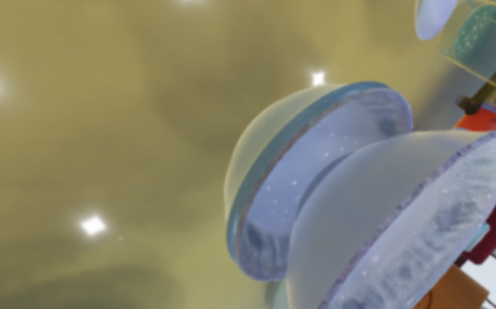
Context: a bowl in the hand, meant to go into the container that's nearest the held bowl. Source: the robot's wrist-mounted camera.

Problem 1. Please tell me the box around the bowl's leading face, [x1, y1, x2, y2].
[295, 151, 376, 240]
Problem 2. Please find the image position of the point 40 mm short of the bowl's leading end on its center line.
(404, 255)
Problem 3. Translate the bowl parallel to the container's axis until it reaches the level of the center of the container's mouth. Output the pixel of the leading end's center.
(330, 191)
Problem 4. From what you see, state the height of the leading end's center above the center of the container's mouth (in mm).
5.9 mm
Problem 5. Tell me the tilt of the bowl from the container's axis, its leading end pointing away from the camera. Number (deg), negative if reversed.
6
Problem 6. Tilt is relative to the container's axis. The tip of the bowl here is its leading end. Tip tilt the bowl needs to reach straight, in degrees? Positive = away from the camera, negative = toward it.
-6°
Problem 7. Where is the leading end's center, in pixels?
(338, 198)
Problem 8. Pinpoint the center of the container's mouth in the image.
(337, 198)
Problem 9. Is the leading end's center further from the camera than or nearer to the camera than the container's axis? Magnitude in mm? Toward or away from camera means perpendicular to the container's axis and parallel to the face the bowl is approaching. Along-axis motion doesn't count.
nearer, 11.2 mm
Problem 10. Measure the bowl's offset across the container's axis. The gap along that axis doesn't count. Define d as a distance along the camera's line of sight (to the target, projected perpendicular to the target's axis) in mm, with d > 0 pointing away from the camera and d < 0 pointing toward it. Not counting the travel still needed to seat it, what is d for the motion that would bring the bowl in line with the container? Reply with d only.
11.2
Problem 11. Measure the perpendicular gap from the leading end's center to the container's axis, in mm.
11.2 mm
